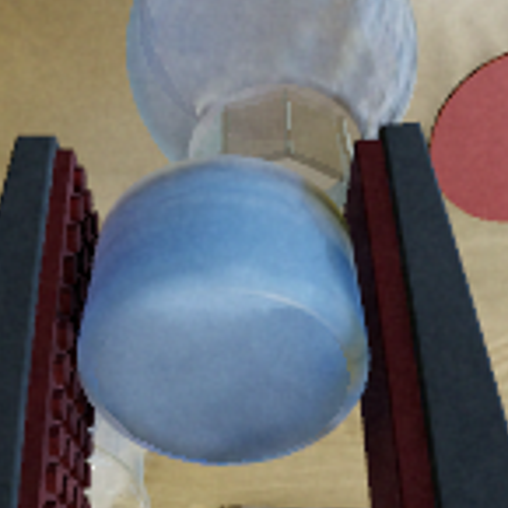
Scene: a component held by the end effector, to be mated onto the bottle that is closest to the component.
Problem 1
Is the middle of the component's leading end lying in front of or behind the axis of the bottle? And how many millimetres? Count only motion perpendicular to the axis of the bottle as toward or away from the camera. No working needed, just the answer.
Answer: In front, 5.7 mm

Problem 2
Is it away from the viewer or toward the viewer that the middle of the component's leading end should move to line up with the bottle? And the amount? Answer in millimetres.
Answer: Away, 5.7 mm

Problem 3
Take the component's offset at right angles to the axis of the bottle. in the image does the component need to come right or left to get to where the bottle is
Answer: right

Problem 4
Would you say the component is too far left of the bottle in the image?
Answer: Yes

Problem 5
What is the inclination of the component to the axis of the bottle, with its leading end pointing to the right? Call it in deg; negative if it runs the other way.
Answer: -0.8

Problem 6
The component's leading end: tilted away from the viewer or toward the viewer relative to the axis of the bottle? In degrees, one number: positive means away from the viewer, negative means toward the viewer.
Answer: 0.1
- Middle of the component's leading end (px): [224, 257]
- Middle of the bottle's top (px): [277, 227]
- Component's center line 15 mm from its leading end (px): [223, 338]
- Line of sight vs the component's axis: 38.0°
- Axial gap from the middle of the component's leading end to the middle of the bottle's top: 14.4 mm
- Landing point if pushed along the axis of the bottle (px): [227, 195]
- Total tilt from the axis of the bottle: 0.8°
